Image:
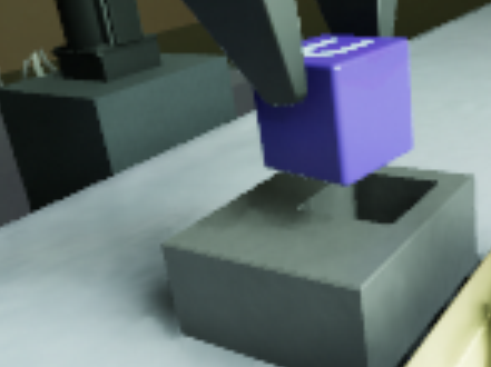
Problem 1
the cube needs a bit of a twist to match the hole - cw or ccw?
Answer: ccw
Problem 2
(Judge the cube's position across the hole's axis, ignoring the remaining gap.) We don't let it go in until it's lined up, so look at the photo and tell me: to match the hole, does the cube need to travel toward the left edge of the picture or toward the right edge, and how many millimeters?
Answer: Toward the right edge, 7.1 mm
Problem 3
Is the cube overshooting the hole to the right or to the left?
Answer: left
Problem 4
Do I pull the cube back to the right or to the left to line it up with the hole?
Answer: right
